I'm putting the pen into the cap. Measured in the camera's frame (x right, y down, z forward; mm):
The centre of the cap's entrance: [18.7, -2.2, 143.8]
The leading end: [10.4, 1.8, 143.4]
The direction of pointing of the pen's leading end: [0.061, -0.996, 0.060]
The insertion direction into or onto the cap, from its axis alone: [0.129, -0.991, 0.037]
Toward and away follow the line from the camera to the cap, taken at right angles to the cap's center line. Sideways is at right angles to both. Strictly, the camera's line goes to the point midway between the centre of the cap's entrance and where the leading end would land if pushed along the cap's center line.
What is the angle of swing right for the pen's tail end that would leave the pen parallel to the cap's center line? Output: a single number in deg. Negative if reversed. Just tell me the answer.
-4.1
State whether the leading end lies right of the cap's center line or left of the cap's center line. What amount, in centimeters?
Left, 0.77 cm
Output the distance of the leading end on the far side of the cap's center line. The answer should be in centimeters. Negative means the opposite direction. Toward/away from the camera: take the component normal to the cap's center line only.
-0.10
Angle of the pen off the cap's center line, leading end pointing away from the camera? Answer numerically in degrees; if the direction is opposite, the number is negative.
+0.9
